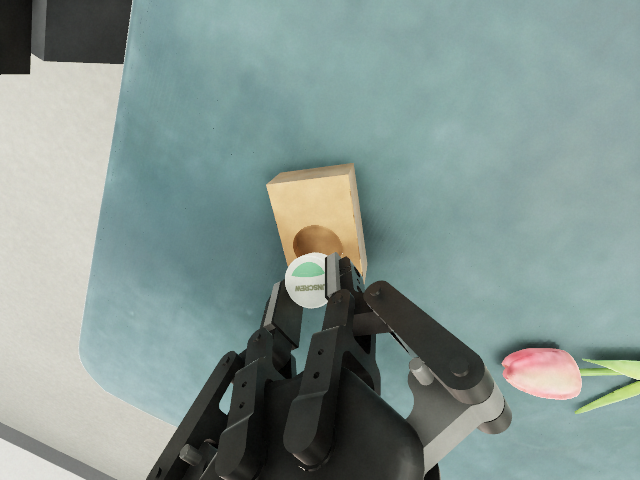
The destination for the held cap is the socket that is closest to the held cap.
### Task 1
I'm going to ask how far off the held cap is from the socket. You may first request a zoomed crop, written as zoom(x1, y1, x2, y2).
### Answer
zoom(260, 200, 400, 340)
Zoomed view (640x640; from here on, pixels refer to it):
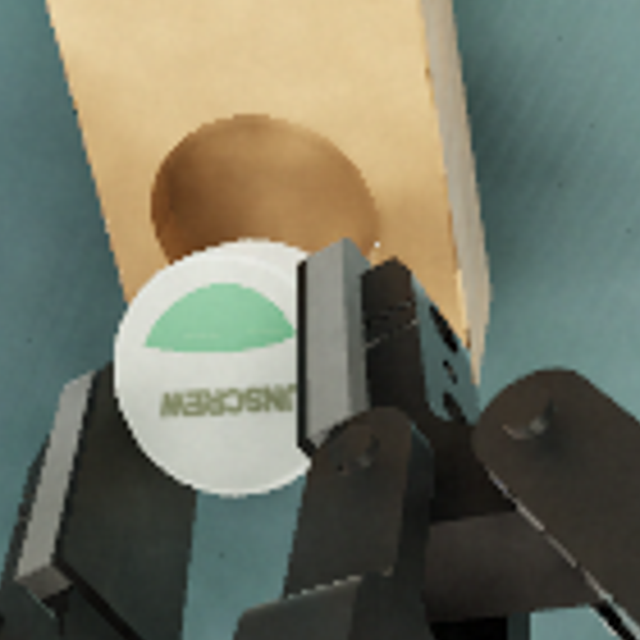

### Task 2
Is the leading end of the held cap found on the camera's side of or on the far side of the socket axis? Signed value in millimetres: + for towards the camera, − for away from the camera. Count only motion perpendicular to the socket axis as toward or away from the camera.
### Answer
-8

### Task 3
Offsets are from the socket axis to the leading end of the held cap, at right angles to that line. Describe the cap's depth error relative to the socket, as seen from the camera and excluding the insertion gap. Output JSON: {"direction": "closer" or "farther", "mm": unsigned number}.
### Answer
{"direction": "farther", "mm": 8}

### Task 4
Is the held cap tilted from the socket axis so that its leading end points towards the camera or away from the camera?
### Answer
away

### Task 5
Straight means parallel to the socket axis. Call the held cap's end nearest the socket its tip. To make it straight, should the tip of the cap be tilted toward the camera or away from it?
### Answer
The tip should be tilted 21° toward the camera.

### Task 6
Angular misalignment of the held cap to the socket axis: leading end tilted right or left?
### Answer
right

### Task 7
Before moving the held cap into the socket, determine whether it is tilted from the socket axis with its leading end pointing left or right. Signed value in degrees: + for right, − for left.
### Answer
+14
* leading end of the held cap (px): (259, 356)
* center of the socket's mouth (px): (263, 221)
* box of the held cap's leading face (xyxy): [151, 240, 372, 473]
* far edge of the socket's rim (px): (227, 309)
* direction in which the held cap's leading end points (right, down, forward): [0.31, -0.05, 0.95]
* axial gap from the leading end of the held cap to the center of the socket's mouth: 20 mm
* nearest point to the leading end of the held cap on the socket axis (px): (230, 294)
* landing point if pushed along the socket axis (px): (288, 280)
